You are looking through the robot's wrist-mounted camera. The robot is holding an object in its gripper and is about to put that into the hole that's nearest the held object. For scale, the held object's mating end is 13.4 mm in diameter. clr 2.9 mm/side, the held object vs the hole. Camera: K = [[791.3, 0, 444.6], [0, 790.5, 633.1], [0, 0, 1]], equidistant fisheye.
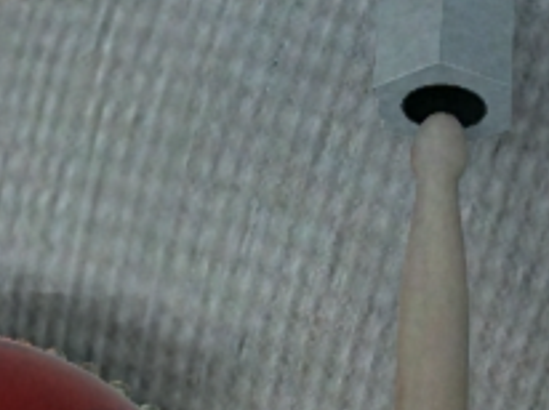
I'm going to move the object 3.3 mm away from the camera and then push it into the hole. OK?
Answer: Yes. It's already straight, so go ahead.
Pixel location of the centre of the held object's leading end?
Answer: [442, 116]
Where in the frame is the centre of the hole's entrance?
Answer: [444, 108]
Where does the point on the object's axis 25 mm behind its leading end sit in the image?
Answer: [438, 204]
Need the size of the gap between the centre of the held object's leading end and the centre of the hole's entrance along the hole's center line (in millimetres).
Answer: 5.2
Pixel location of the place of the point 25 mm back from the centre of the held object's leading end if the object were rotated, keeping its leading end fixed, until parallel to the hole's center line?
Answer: [436, 203]
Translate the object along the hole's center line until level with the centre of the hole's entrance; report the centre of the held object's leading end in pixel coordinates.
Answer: [443, 100]
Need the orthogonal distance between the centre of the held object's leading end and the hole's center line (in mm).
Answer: 3.3
